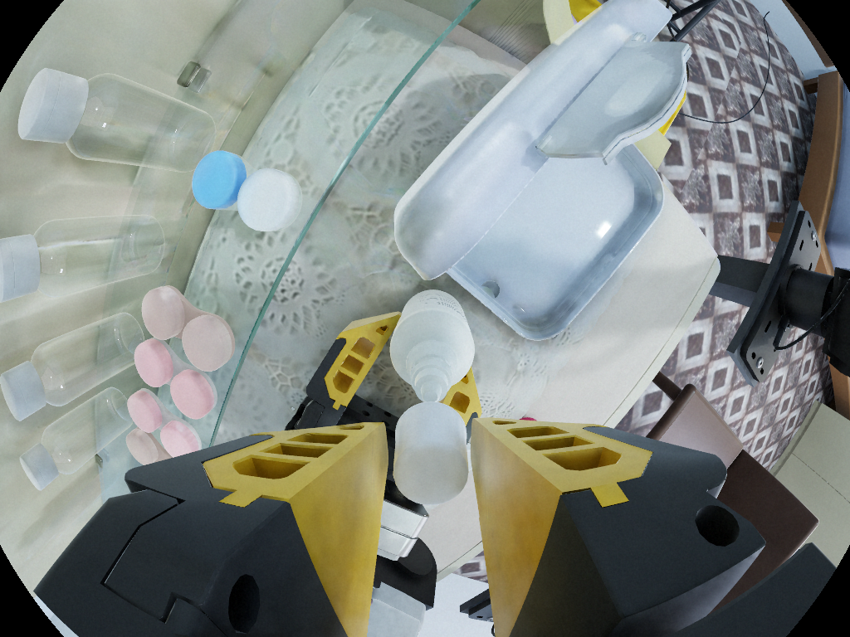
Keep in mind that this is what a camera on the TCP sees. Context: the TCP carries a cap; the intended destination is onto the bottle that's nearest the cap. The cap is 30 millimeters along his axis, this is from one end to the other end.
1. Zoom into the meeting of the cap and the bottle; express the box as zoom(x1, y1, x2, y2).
zoom(340, 330, 500, 490)
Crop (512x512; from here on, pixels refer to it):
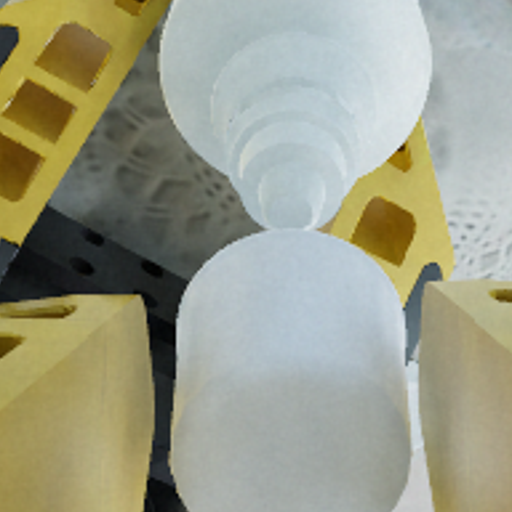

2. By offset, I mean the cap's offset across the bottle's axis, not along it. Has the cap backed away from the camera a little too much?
Yes

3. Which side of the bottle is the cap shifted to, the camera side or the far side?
The far side, 8 mm.

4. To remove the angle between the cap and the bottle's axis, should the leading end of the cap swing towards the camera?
yes

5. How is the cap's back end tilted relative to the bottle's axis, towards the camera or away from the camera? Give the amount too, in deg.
13 degrees towards
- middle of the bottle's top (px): (291,213)
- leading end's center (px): (290,334)
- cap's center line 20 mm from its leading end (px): (290,415)
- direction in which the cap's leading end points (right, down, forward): [0.02, -0.04, 1.00]

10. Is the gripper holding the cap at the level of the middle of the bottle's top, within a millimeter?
no
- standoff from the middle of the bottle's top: 14 mm
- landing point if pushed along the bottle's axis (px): (291,268)
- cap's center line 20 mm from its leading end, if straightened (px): (290,453)
